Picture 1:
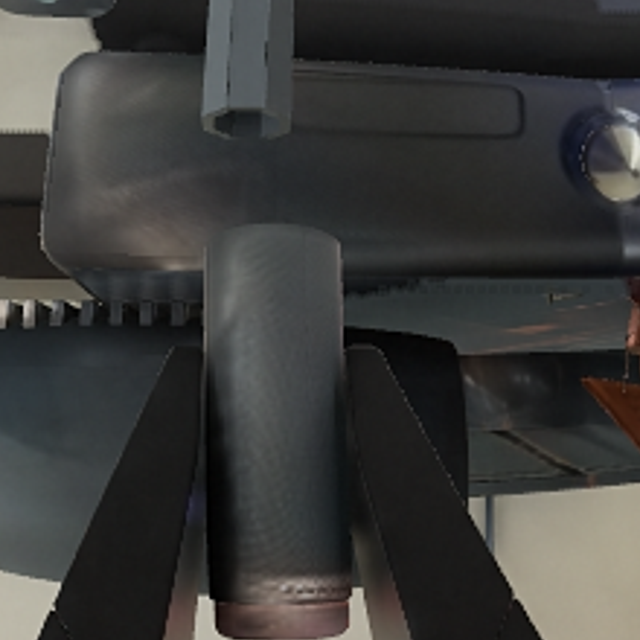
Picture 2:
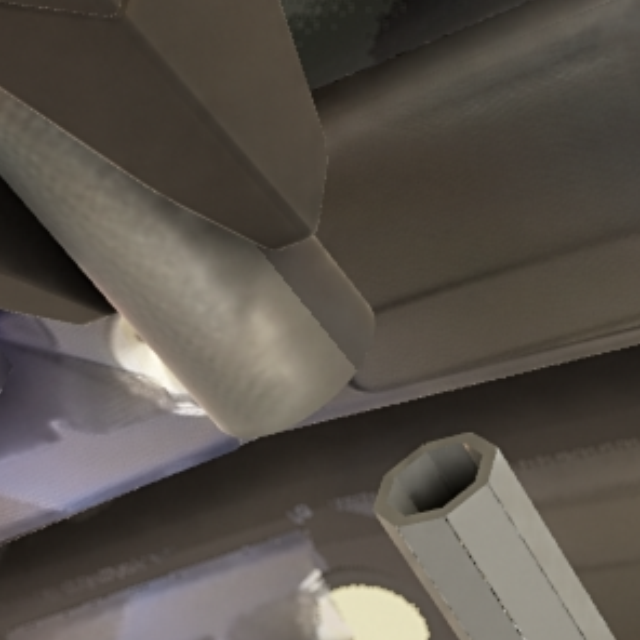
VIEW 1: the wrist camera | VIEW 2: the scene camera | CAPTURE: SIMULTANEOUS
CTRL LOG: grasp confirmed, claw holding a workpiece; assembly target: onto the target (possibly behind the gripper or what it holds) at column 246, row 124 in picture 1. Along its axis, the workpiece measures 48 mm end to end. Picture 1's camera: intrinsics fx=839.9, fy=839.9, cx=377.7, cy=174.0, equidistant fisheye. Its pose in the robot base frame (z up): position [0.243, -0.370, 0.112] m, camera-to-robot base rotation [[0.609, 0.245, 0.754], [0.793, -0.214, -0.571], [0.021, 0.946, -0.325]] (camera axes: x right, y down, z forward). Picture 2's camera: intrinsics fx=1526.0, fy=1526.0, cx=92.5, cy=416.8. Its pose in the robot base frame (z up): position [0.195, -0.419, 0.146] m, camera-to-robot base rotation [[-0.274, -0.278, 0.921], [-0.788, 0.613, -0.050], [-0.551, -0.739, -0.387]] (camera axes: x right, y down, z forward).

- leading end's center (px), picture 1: [272, 249]
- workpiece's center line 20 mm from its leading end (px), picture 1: [274, 406]
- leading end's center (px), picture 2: [291, 364]
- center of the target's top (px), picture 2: [433, 479]
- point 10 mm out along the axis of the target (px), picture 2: [382, 399]
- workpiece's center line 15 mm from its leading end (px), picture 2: [194, 246]
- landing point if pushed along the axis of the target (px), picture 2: [389, 512]
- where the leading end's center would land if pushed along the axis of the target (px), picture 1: [275, 115]
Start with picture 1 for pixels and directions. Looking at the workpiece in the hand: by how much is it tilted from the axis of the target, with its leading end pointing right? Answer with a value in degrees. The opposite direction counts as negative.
-1
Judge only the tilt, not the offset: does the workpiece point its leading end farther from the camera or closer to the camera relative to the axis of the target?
farther
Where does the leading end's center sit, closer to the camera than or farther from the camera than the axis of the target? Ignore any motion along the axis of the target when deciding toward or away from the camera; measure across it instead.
closer
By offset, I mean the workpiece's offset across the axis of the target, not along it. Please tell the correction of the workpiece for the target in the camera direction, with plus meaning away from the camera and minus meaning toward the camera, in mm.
+4 mm
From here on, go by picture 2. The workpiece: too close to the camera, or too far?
Too close
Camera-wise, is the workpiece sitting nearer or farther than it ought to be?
nearer
